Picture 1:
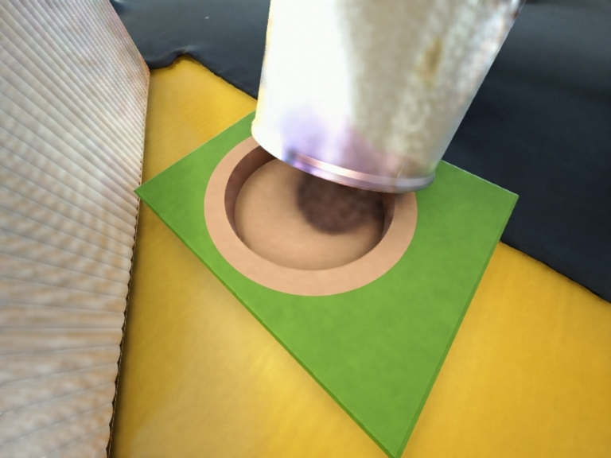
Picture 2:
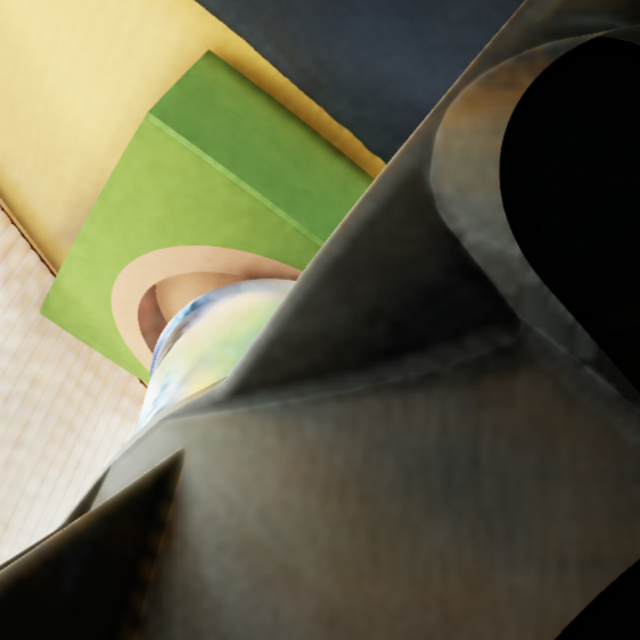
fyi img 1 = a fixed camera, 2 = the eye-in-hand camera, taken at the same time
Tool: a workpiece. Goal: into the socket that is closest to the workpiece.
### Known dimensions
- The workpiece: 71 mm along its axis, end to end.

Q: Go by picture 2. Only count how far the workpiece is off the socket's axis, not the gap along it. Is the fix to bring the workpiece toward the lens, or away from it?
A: Away from the lens, 11 mm.
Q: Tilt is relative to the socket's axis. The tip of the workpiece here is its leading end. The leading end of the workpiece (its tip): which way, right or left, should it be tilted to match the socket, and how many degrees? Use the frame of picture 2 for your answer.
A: Right, 6.4°
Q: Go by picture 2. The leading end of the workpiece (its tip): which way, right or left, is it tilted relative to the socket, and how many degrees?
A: Left, 6.4°
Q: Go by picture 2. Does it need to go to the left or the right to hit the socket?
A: left
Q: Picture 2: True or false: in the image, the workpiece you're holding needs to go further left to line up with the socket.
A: True
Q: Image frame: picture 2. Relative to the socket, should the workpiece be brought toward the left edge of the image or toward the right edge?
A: It should be brought toward the left edge.
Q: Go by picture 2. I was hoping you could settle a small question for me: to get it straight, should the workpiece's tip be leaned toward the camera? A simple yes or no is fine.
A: Yes
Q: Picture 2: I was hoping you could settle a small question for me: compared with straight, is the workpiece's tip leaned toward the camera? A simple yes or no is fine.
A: No
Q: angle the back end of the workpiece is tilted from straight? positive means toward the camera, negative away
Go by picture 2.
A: +25.4°
